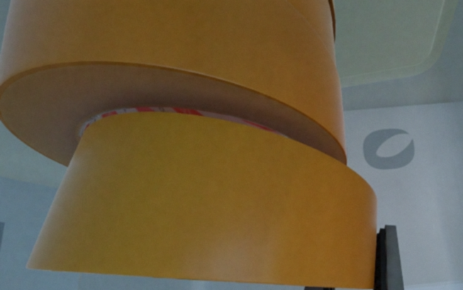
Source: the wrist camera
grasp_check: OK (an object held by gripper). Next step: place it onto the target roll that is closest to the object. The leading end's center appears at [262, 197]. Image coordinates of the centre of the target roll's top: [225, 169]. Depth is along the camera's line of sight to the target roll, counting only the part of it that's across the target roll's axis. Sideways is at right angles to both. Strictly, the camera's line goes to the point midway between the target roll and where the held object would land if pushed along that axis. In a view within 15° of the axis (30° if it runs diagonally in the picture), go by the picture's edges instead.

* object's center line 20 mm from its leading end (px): [253, 243]
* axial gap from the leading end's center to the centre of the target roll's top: 11.4 mm
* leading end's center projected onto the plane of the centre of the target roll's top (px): [261, 173]
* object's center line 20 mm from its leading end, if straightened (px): [262, 243]
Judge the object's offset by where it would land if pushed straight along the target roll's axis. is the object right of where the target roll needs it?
yes
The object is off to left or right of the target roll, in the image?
Right
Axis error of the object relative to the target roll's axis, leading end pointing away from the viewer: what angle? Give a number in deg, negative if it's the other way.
1
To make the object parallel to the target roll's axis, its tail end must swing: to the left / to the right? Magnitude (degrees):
10 degrees right
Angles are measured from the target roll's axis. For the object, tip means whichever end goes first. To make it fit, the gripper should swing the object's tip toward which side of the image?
Left
